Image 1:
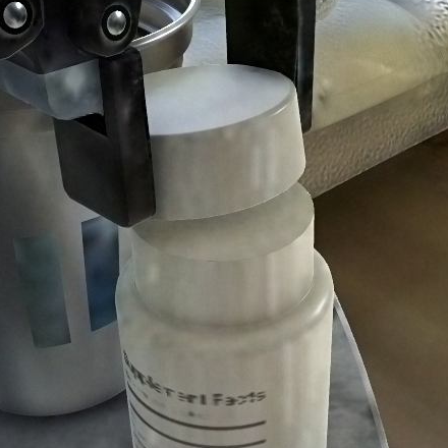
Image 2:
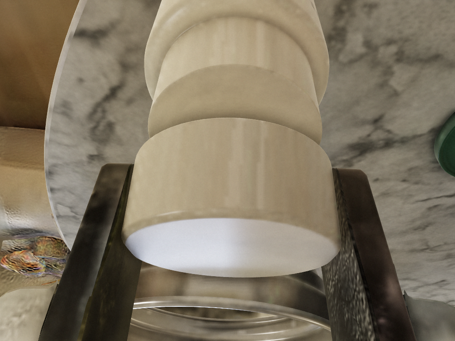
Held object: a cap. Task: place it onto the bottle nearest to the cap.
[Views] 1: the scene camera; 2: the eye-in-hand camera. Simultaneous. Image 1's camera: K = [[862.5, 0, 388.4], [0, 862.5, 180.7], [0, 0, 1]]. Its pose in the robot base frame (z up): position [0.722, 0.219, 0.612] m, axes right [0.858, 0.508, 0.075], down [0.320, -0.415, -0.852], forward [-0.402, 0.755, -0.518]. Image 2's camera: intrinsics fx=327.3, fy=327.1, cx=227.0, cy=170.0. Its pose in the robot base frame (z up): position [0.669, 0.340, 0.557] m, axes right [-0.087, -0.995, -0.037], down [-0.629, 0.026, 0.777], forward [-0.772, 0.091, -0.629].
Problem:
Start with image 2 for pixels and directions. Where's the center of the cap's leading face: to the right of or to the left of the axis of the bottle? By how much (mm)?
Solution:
left, 0.1 mm
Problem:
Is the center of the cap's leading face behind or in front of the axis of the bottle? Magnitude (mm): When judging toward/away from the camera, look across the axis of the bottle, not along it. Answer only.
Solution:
behind, 5.7 mm
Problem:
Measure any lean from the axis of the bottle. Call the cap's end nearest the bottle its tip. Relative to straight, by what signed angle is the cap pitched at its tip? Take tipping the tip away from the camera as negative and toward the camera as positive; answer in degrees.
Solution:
+10°
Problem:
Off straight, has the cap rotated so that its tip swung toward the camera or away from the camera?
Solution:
Toward the camera
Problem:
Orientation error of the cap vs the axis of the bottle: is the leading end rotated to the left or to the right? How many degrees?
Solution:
0 degrees
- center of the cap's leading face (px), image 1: [204, 173]
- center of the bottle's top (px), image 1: [222, 206]
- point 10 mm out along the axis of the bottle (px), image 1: [221, 168]
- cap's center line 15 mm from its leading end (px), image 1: [193, 111]
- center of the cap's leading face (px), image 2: [233, 177]
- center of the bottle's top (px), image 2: [234, 141]
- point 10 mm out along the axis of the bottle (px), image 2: [233, 174]
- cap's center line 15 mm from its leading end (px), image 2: [231, 238]
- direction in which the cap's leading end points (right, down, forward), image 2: [0.03, -0.87, 0.49]
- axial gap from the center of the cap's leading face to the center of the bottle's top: 6.3 mm
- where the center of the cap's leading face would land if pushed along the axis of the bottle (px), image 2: [233, 157]
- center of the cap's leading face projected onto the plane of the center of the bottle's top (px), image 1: [205, 197]
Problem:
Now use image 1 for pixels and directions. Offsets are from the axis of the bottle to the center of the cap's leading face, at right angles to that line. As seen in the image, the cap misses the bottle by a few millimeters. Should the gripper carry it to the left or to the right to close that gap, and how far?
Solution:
To the right, 3.8 mm
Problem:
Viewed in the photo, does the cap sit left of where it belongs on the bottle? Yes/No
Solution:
Yes
